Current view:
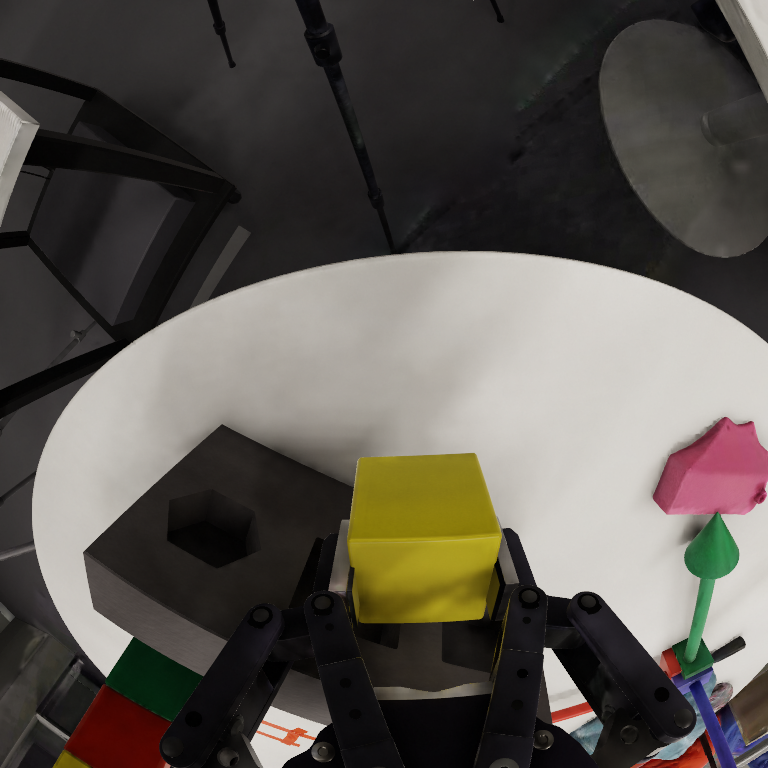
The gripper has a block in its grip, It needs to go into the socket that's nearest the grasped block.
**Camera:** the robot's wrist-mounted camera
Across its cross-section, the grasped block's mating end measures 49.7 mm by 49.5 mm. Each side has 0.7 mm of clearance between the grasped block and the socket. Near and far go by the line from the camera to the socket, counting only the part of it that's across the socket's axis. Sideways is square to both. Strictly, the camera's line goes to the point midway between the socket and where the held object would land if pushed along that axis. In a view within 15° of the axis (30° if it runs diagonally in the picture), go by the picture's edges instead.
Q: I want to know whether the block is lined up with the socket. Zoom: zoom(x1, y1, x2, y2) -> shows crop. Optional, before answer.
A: zoom(230, 368, 630, 768)
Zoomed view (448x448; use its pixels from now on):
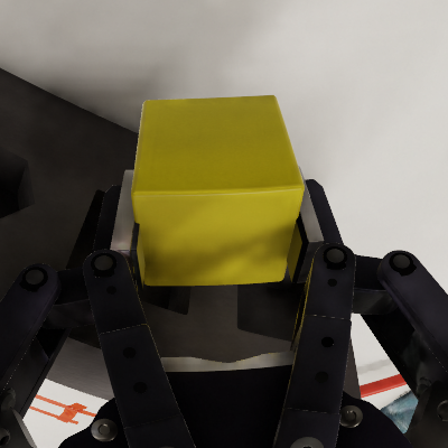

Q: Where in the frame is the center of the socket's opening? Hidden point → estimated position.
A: (138, 248)

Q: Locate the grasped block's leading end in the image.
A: (211, 235)

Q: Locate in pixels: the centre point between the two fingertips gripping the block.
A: (212, 181)

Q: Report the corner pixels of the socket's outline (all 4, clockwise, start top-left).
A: (97, 187), (197, 228), (187, 315), (63, 270)

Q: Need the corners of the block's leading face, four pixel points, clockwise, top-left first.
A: (151, 192), (265, 189), (283, 283), (143, 287)

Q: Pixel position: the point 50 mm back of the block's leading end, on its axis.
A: (214, 138)

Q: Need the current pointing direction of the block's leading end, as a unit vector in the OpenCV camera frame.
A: [0.04, 0.92, 0.39]

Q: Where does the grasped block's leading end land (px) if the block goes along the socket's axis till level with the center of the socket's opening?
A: (184, 270)

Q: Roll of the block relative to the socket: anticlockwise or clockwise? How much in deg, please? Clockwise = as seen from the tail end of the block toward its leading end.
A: anticlockwise, 6°

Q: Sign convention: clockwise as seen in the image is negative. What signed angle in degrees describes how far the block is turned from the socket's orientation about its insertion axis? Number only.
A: 6

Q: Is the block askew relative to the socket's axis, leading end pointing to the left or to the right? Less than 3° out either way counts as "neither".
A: right

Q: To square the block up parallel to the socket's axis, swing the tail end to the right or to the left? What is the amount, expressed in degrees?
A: right, 22°

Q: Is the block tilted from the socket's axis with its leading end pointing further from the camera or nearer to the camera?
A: further

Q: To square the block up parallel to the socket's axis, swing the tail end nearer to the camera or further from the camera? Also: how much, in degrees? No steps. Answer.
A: further, 13°

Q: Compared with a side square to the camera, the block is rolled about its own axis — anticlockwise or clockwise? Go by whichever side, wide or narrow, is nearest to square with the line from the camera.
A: anticlockwise
